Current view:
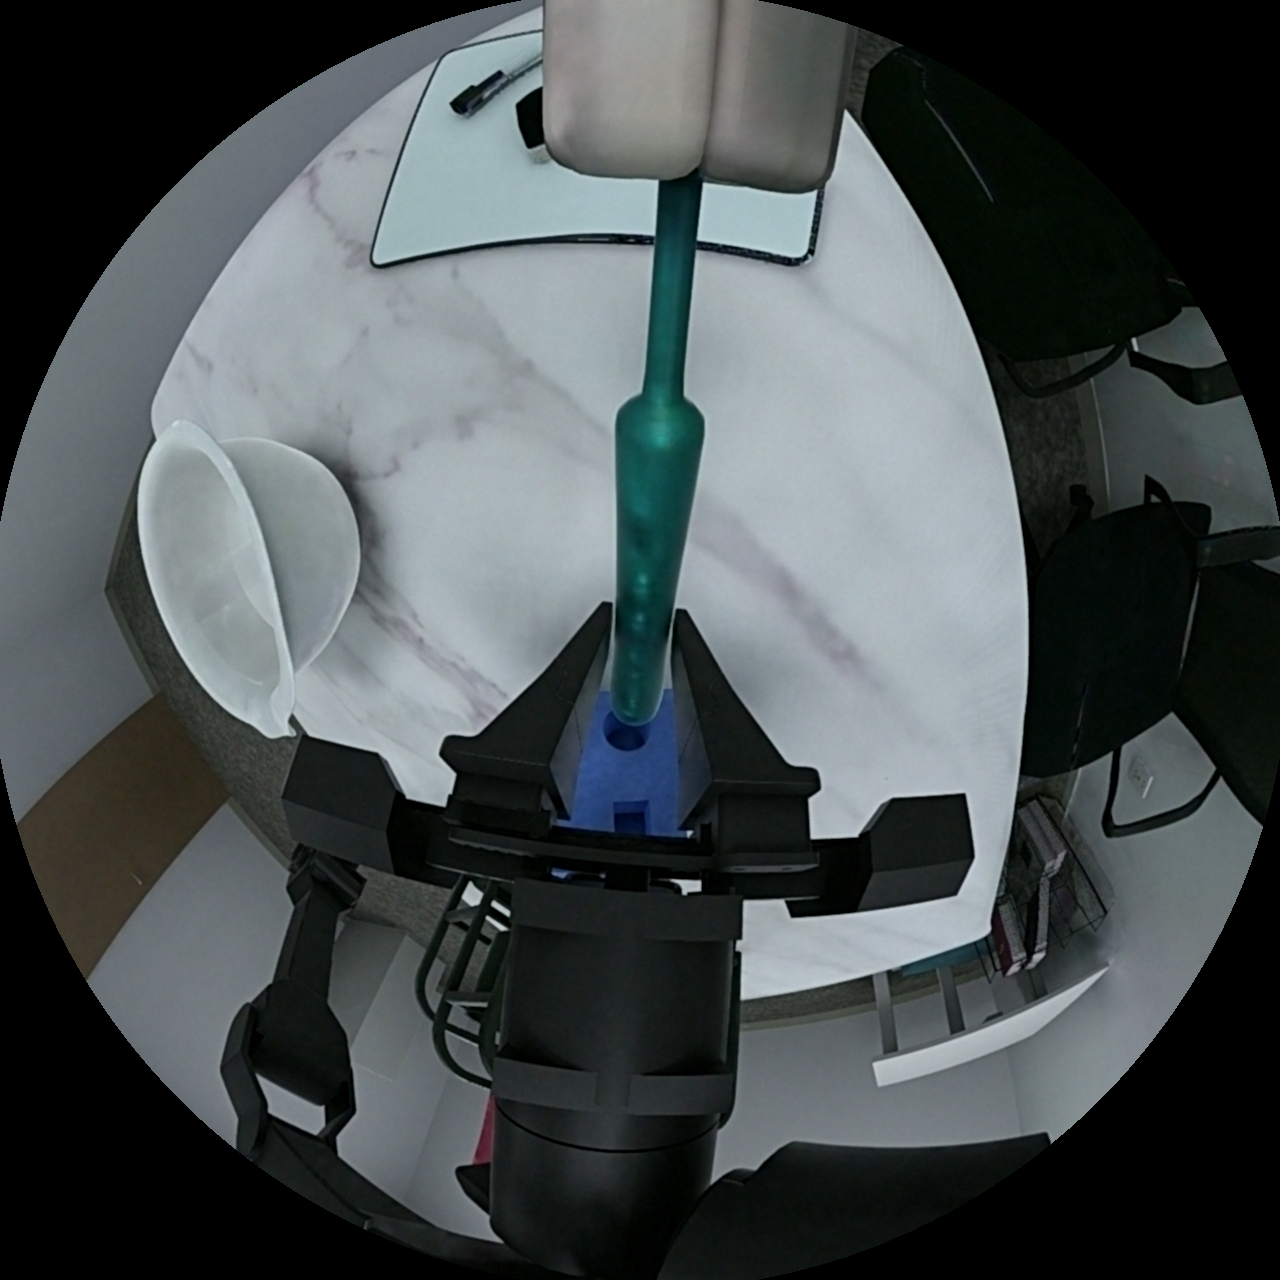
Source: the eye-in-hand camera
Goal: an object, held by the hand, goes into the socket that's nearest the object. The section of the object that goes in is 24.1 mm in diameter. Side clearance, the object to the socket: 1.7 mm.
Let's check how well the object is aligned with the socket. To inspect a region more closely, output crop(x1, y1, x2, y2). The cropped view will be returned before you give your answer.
crop(530, 580, 750, 800)
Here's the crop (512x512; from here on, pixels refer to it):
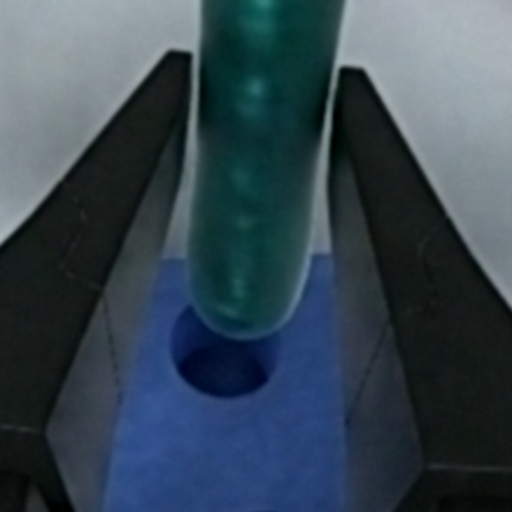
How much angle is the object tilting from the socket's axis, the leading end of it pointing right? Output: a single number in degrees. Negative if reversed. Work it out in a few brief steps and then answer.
Leading end at [243, 293]
50 mm back along its center line: [254, 170]
If it were straight, that would be at [259, 170]
The difference has a component of 4.8 px left
At about 6.01 px/mm, that's 4.8 / 6.01 = 0.8 mm
Its back end leans asin(0.8 / 50) = 1° that way, so its leading end points right
Answer: 1
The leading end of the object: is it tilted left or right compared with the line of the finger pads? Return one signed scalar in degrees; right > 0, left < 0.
0
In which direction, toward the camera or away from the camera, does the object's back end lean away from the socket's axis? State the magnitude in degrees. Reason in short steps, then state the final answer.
Leading end at [243, 293]
50 mm back along its center line: [254, 170]
If it were straight, that would be at [259, 170]
The difference has a component of 0.6 px toward the camera
At about 5.15 px/mm, that's 0.6 / 5.15 = 0.1 mm
Its back end leans asin(0.1 / 50) = 0° that way
Answer: 0°
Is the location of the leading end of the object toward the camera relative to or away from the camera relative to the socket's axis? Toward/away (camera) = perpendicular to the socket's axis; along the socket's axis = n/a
toward
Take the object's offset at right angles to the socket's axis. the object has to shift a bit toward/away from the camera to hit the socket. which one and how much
away, 3.3 mm
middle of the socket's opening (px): [225, 344]
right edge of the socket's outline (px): [281, 351]
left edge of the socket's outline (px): [169, 338]
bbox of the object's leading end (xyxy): [191, 246, 295, 341]
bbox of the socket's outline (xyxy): [169, 293, 281, 397]
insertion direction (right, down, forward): [-0.06, 0.54, 0.84]
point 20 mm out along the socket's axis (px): [228, 313]
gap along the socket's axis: 39.5 mm
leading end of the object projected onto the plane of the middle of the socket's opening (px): [234, 358]
